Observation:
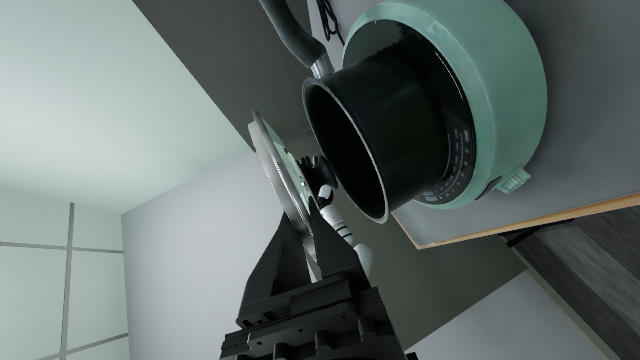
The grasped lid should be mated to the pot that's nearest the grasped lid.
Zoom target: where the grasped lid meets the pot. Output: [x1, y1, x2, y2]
[230, 0, 480, 250]
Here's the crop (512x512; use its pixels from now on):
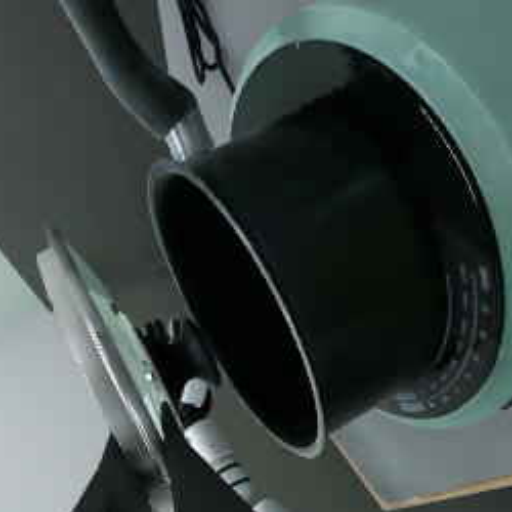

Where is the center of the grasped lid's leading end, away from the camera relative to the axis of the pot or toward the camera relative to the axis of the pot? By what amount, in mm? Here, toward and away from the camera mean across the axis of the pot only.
Unclear from this view: somewhere between 17.0 mm toward and 5.0 mm away. I'd look again from closer, or from another side.

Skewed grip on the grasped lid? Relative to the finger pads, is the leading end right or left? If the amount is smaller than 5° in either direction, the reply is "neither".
Right
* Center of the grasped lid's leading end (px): [206, 350]
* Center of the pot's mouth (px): [226, 321]
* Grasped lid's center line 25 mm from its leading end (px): [169, 368]
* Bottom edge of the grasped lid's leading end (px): [221, 380]
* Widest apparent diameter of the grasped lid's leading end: 67 px
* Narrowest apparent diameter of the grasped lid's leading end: 13 px
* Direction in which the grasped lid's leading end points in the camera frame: [0.89, -0.44, 0.12]
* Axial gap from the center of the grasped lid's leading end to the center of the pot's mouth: 19.3 mm
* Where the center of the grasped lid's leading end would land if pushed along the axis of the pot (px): [234, 335]
